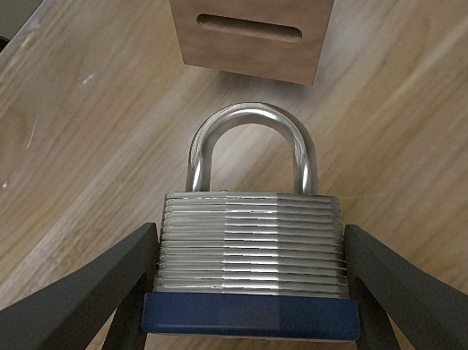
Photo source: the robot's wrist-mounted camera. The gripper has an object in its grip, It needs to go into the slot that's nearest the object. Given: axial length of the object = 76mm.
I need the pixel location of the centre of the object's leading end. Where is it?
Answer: (252, 103)
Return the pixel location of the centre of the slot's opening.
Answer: (248, 28)
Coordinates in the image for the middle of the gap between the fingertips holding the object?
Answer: (249, 239)
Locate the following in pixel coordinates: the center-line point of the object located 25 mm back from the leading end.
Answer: (251, 167)
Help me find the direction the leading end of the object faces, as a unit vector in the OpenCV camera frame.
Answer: [0.04, -0.89, 0.46]
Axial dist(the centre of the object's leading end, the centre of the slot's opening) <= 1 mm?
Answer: No
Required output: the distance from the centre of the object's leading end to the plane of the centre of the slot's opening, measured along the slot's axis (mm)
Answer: 34.5
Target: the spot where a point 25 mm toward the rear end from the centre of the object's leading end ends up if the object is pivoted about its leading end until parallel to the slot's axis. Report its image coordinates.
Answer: (237, 166)
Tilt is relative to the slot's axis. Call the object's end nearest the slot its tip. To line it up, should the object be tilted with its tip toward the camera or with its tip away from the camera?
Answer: Tilt it 3° with its tip toward the camera.
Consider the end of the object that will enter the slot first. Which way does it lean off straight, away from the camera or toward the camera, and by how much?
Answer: Away from the camera, 3°
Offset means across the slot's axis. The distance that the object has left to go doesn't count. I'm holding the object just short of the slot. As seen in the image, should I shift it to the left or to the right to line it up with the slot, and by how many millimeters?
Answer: To the left, 8.9 mm
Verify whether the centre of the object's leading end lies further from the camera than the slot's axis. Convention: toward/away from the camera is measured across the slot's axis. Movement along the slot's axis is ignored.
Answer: No
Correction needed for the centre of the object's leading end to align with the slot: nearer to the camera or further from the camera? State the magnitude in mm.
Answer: 1.8 mm further
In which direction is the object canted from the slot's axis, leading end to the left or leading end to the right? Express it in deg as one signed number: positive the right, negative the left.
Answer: -11
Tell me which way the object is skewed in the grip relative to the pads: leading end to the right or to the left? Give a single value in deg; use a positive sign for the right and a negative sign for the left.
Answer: 1
